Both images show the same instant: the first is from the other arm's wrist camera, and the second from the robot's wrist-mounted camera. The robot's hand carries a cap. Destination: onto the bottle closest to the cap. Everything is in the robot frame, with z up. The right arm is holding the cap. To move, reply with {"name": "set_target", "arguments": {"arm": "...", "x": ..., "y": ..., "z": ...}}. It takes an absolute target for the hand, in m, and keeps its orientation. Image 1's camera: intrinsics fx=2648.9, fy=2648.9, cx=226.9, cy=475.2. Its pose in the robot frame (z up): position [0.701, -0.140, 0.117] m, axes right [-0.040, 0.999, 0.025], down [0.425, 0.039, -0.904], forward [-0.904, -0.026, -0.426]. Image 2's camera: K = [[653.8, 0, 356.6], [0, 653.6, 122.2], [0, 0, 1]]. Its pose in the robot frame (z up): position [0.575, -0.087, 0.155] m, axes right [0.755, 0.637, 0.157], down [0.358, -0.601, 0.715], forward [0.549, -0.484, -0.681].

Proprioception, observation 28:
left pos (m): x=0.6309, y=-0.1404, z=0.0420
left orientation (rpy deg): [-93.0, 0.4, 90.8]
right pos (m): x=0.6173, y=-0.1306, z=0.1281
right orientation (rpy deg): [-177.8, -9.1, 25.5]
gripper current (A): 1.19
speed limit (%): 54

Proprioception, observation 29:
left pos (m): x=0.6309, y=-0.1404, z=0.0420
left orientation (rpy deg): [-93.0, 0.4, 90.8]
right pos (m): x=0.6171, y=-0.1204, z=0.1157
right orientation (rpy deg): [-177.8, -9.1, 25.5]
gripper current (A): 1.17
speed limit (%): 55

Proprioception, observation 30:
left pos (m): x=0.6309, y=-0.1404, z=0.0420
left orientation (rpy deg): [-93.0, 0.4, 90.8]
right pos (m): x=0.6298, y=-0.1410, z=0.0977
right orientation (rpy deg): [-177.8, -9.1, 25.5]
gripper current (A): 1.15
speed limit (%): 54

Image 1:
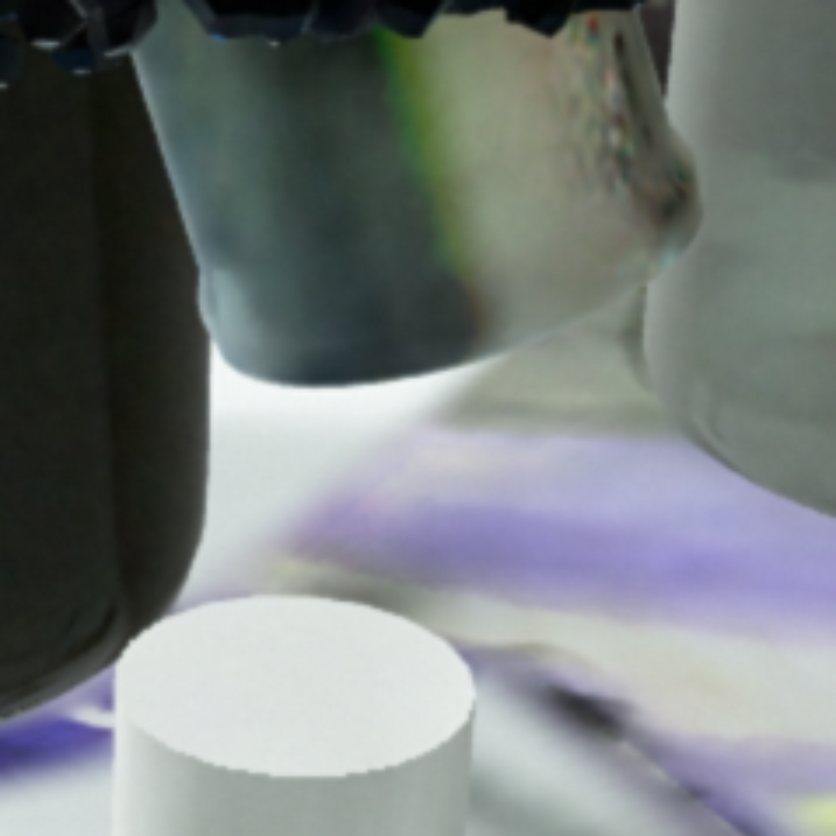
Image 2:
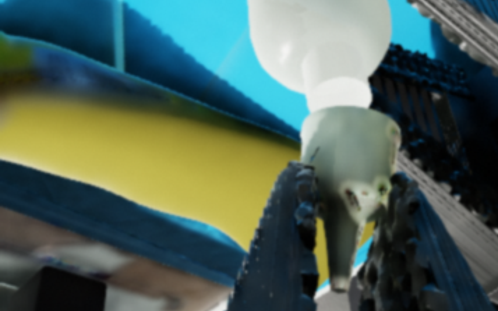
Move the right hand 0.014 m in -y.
{"name": "set_target", "arguments": {"arm": "right", "x": 0.6298, "y": -0.1550, "z": 0.0977}}
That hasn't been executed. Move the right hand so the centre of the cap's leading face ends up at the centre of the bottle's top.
{"name": "set_target", "arguments": {"arm": "right", "x": 0.6332, "y": -0.1452, "z": 0.0857}}
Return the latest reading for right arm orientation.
[-177.8, -9.1, 25.5]
